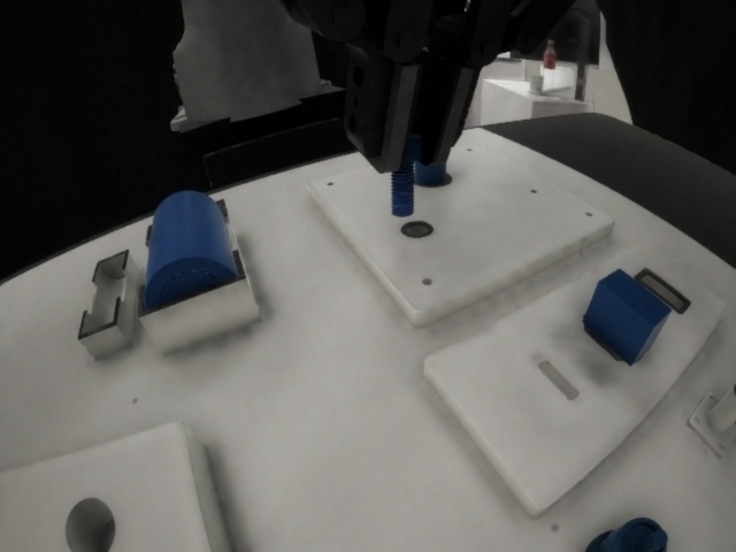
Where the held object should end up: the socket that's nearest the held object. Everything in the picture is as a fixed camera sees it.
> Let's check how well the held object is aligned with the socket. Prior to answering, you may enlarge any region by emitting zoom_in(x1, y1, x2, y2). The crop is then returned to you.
zoom_in(320, 140, 480, 300)
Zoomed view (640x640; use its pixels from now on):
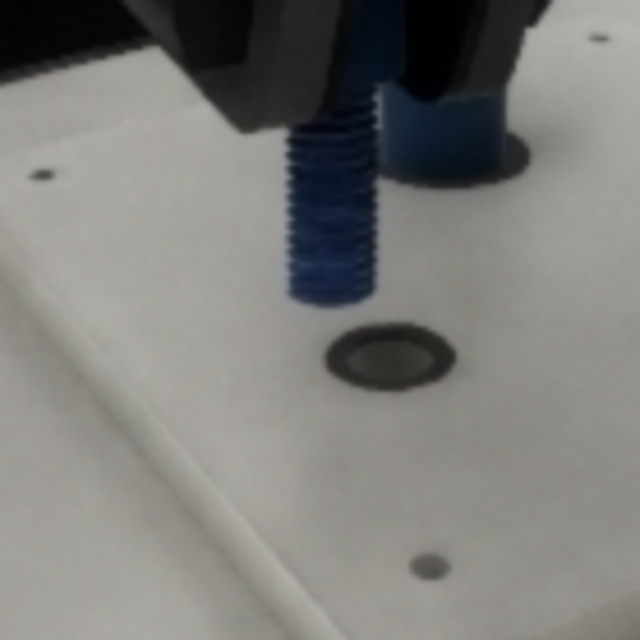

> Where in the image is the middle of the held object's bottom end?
(332, 293)

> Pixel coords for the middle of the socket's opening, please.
(390, 355)

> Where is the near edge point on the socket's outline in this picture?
(391, 380)

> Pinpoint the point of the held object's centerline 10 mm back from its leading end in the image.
(332, 188)

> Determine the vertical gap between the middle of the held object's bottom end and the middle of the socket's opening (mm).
11.3 mm

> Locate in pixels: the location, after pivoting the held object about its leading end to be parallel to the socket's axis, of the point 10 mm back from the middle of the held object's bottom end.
(328, 195)

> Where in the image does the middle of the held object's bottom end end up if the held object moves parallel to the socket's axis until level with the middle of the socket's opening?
(335, 395)

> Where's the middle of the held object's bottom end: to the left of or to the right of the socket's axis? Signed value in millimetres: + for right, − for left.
-5.4

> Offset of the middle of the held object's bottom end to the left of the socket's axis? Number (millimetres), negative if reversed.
5.4

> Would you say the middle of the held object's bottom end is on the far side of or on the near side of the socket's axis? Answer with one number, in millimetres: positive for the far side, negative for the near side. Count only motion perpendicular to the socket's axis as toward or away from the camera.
-7.0

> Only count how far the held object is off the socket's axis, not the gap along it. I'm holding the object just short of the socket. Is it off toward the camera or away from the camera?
It's off toward the camera.

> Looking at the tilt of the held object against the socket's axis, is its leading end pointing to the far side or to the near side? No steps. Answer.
Near side

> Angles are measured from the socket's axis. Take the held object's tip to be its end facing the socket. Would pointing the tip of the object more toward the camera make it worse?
Yes

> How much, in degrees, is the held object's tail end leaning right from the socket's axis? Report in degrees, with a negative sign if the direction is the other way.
2
